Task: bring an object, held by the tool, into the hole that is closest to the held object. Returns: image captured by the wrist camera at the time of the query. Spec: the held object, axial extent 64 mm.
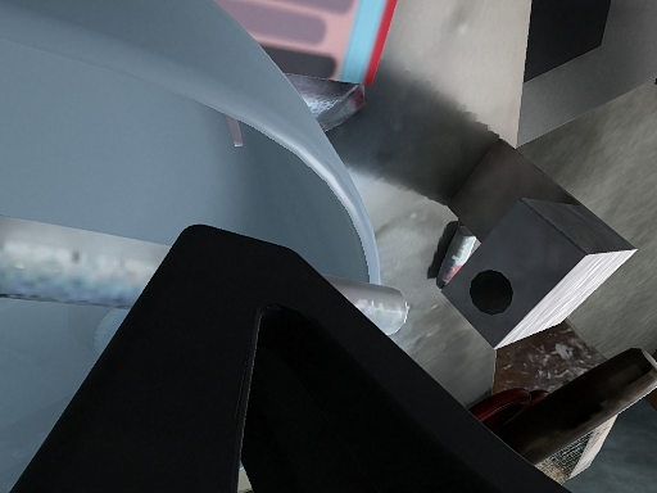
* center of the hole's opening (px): x=490, y=292
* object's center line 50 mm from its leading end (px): x=28, y=260
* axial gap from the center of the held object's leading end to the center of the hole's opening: 34.4 mm
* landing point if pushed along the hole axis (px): x=490, y=292
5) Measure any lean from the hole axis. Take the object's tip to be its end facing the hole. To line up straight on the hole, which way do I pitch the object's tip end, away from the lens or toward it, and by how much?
Away from the lens, 7°
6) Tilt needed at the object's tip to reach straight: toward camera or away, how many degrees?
Away, 7°
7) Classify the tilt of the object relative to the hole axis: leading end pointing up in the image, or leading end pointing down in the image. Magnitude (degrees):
down, 13°
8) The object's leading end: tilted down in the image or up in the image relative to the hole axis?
down
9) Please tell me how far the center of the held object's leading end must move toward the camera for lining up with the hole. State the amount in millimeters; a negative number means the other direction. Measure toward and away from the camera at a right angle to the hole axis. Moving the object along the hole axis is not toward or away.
0.1
